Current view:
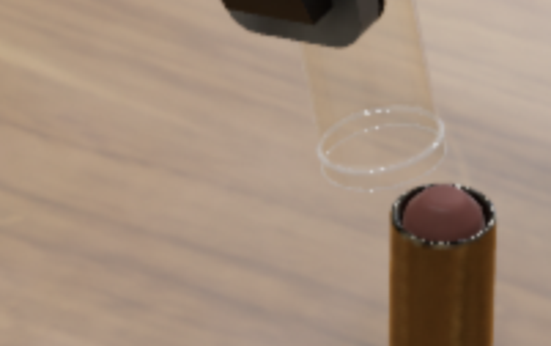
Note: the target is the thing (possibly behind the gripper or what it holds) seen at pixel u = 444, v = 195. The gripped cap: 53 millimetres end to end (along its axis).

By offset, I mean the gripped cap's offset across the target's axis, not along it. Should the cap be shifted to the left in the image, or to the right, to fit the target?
It should be shifted to the right.
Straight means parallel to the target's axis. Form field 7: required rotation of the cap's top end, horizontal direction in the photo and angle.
Right, 11°
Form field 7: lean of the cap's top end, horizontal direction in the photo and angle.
Left, 11°
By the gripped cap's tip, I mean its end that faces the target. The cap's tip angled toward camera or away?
toward
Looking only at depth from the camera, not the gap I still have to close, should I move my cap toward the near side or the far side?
Toward the near side.
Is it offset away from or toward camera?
Away
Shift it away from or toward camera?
Toward
